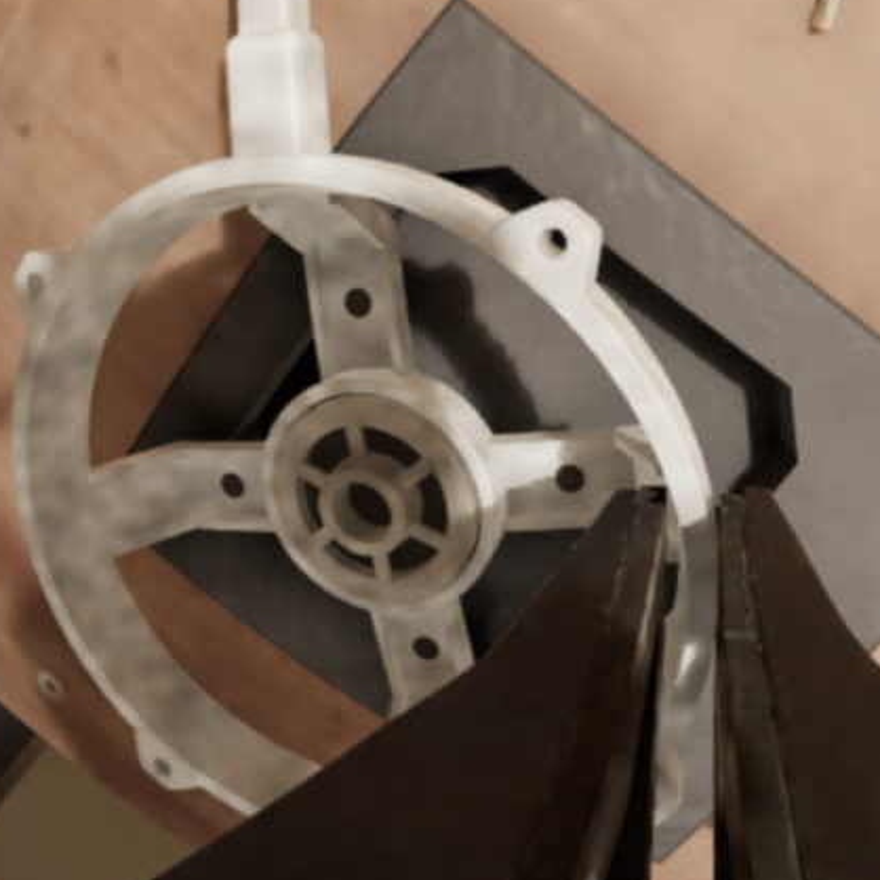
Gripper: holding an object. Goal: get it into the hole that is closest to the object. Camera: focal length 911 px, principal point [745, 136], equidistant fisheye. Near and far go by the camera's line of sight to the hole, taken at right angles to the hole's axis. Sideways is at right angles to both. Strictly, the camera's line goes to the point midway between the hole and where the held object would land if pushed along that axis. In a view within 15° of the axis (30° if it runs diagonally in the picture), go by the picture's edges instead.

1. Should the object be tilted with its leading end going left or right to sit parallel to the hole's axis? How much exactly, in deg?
8° left

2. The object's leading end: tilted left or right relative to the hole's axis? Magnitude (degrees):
8° right

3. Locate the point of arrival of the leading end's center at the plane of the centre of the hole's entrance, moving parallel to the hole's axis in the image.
[405, 461]

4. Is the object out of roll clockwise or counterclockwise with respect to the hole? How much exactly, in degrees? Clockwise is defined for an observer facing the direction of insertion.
0°

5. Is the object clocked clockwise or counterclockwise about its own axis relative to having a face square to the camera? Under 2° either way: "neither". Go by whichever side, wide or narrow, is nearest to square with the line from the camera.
Counterclockwise

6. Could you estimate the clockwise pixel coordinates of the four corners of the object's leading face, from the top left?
[350, 177], [696, 462], [455, 730], [154, 477]

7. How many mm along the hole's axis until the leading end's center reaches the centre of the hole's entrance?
7.6 mm

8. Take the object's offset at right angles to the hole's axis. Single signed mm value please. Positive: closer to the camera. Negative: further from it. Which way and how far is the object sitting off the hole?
-6.2

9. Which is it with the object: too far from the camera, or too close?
Too far from the camera, 6.2 mm.

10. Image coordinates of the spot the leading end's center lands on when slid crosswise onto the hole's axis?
[501, 481]

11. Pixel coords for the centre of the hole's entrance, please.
[506, 462]

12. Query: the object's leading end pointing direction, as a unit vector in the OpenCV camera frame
[-0.02, 0.03, 1.00]
